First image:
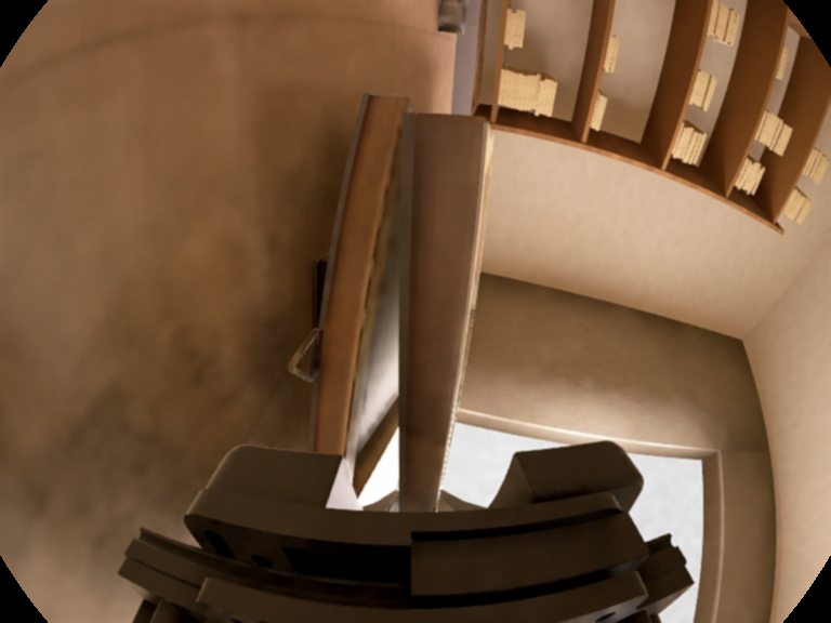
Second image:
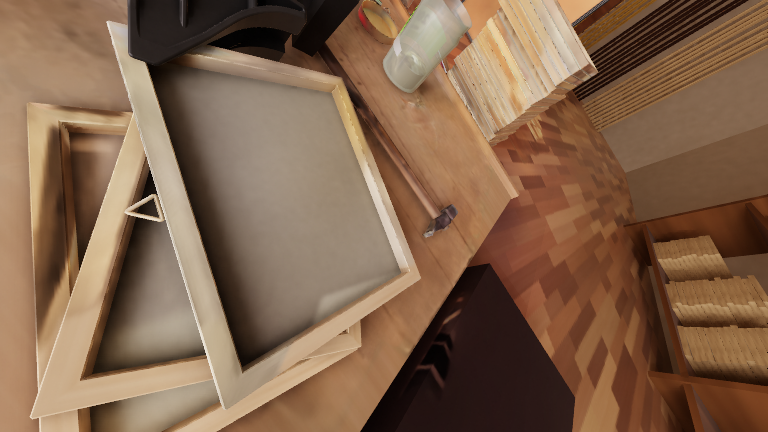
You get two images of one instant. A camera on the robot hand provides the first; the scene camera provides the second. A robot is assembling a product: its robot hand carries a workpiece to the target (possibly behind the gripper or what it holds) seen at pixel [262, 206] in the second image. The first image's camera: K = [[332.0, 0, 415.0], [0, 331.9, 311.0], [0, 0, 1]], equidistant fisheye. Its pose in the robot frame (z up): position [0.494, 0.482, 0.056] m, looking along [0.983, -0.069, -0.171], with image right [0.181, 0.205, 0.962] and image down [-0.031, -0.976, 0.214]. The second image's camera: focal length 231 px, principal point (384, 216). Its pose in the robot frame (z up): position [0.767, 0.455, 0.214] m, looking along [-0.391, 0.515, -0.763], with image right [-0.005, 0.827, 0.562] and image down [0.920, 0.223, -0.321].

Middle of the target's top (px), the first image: (424, 314)
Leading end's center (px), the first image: (451, 294)
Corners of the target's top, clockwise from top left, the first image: (407, 91), (462, 211), (428, 377), (336, 550)
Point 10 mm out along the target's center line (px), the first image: (440, 318)
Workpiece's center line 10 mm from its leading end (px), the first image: (469, 296)
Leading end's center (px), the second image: (290, 190)
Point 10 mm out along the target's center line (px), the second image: (264, 201)
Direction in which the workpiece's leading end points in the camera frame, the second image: [-0.62, 0.31, 0.72]
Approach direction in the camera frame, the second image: [-0.56, 0.32, 0.76]
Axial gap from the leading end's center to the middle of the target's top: 14 mm
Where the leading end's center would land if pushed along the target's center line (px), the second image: (286, 197)
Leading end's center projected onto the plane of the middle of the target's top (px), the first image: (426, 289)

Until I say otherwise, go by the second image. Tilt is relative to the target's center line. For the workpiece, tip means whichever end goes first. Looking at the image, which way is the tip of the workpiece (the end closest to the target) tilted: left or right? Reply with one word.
left

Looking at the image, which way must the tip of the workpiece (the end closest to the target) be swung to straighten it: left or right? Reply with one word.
right

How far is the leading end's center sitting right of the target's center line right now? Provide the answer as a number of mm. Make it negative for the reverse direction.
12

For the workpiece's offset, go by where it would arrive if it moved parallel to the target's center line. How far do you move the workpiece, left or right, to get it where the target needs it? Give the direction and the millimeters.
12 mm left

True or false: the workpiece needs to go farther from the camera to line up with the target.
False

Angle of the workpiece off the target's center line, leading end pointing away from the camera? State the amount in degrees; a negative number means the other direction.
-1

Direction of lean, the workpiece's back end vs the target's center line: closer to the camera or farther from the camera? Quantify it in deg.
1° farther

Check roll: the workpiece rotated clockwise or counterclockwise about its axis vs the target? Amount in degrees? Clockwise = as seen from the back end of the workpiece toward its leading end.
21° counterclockwise

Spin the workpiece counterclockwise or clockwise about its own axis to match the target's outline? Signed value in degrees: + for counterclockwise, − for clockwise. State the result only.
-21

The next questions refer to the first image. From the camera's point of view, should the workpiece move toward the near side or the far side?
Toward the far side.

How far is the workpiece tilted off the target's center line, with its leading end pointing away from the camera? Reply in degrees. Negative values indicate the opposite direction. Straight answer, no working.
0

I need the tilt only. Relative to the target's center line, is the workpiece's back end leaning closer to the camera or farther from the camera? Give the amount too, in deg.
0°
